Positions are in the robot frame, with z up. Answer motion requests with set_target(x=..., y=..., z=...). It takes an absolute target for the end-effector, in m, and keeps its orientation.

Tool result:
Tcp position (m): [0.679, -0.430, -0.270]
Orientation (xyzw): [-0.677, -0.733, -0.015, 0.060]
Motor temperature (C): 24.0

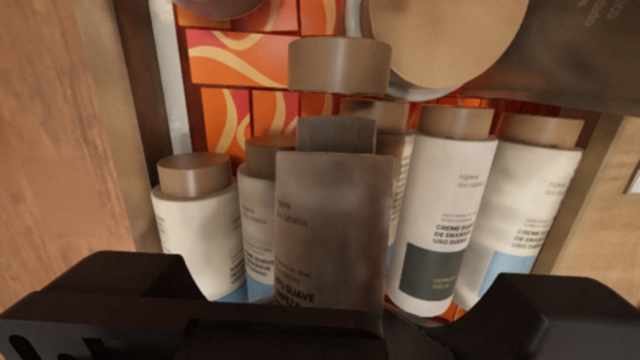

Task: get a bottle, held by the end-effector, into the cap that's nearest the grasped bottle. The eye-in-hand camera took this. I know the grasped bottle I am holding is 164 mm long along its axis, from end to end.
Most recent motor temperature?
24.0 C
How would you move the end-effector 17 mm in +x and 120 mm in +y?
set_target(x=0.696, y=-0.310, z=-0.270)
